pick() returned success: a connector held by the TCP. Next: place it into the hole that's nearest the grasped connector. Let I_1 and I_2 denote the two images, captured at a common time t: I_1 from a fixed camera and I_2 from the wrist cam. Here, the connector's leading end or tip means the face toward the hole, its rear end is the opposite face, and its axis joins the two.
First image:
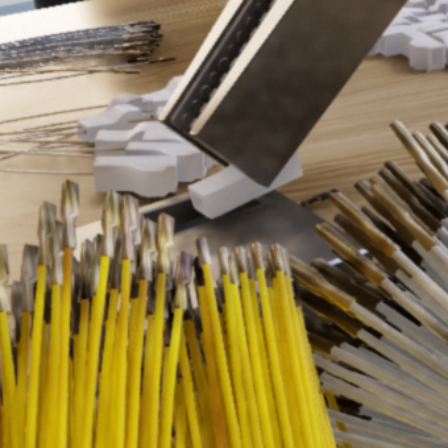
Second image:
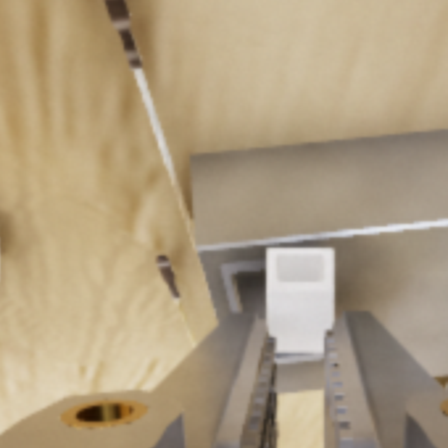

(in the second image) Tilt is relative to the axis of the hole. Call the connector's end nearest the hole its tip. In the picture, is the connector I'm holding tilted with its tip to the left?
No
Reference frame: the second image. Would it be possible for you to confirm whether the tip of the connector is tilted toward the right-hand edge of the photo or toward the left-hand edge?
It is tilted toward the right-hand edge.
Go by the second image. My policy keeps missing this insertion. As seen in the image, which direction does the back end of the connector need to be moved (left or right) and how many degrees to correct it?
Right, 6 degrees
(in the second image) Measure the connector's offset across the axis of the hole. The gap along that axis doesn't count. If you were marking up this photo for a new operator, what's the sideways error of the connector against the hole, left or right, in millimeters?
Right, 4.4 mm
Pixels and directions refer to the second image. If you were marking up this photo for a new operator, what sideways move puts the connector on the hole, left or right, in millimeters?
Left, 4.4 mm
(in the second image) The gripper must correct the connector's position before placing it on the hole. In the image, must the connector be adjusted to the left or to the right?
To the left
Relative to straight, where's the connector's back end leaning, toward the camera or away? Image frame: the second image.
It's leaning away from the camera.
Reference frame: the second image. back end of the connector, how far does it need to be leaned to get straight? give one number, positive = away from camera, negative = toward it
-8°
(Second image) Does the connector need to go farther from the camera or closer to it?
Farther from the camera, by 13.4 mm.
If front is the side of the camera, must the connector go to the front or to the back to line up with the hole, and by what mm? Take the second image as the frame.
To the back, 13.4 mm.
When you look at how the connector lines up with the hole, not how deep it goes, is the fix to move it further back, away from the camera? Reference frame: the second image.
Yes
